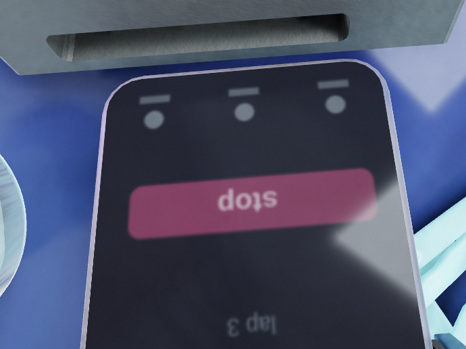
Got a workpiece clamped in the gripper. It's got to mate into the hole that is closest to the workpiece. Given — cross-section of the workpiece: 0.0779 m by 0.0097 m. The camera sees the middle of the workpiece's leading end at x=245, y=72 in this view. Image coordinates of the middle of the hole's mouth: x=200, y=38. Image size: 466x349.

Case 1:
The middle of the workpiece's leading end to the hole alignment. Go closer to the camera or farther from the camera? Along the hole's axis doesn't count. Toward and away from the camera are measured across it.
Closer
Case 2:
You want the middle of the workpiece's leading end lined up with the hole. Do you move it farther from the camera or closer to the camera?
Closer
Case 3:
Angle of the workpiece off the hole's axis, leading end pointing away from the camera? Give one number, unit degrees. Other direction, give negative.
+1
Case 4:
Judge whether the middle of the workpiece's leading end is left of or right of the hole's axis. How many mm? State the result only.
12.3 mm right
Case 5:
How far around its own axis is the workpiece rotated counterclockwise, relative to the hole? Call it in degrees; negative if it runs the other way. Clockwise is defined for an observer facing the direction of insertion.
+1
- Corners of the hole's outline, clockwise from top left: x=40, y=36, x=350, y=12, x=347, y=40, x=63, y=62
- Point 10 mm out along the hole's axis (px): x=200, y=70
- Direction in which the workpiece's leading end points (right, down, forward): [-0.07, -0.89, 0.44]
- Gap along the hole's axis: 7.3 mm
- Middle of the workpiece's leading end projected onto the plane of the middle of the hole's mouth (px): x=244, y=50
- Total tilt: 1°
